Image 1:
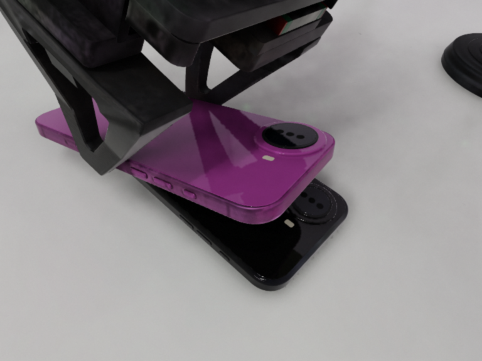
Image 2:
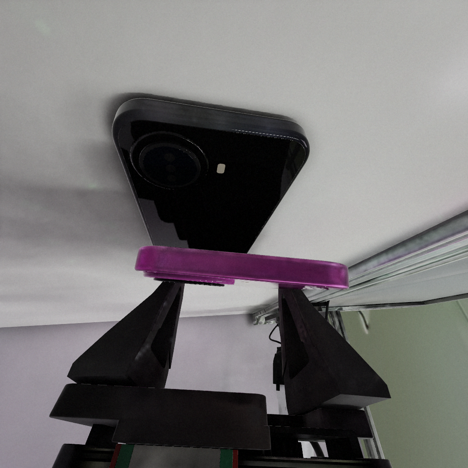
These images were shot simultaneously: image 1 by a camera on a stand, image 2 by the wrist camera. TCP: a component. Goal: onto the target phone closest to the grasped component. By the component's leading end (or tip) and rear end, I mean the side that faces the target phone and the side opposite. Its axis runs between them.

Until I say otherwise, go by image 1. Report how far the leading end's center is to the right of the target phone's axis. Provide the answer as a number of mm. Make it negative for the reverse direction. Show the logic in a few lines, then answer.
Leading end at [176, 140], target phone at [214, 163]
Gap along the axis ≈ 22.1 mm
Pushed straight on, it lands at [178, 170]
Its miss has a component of 36.5 px left
Scale that way ≈ 1.79 px/mm
Offset = 36.5 / 1.79 = 20.4 mm
Answer: -20.4
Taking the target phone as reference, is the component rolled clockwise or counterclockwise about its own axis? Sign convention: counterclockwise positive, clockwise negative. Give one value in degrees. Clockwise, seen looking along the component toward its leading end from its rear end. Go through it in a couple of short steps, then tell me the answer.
Across its leading end, its midline runs from [121, 171] to [218, 116]
Matched to the target phone, that would run from [114, 168] to [225, 118]
So it's rolled about 8° counterclockwise
Answer: 8
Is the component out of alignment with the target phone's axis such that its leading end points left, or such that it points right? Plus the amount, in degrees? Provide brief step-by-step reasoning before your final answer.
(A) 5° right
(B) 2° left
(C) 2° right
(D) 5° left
Leading end at [176, 140]
10 mm back along its center line: [174, 122]
If it were straight, that would be at [175, 125]
The difference has a component of 1.6 px left
At about 2.08 px/mm, that's 1.6 / 2.08 = 0.8 mm
Its rear end leans asin(0.8 / 10) = 5° that way, so its leading end points right
Answer: A
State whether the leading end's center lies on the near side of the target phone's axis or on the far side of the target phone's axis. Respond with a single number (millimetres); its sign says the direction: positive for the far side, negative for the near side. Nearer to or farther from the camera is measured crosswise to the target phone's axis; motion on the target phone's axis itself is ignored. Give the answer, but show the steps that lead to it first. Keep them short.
Image 1: leading end at [176, 140], target phone at [214, 163]
Image 2: leading end at [234, 271], target phone at [206, 233]
Let g be the gap along the axis, d the offset away from image 1's camera, and s the offset to the right in image 1
s ≈ -20.4 mm
In image 1 it looks 10.9 mm out along the axis: 0.7 g + 0.71 d + 0.05 s = 10.9
In image 2 it looks 17.5 mm across the axis (right is positive): -0.73 d - 0.69 s = 17.5
Solving: g = 21.8 mm, d = -4.7 mm
Answer: -4.7
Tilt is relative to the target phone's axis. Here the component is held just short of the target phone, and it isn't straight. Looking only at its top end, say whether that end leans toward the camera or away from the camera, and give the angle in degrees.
Away from the camera, 15°
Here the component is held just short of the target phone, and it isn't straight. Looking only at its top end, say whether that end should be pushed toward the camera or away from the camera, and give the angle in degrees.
Toward the camera, 15°
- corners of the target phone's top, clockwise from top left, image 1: [86, 127], [178, 85], [357, 204], [274, 294]
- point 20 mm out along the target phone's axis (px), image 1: [216, 137]
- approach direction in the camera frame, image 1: [-0.09, 0.66, 0.74]
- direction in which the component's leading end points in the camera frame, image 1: [0.01, 0.83, 0.56]
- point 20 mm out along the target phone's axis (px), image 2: [206, 263]
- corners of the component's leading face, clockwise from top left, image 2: [125, 241], [365, 263], [266, 280], [195, 274]
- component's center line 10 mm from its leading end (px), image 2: [233, 287]
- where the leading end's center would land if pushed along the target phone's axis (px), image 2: [232, 241]
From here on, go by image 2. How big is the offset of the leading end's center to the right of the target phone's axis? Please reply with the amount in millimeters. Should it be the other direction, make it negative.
16.6
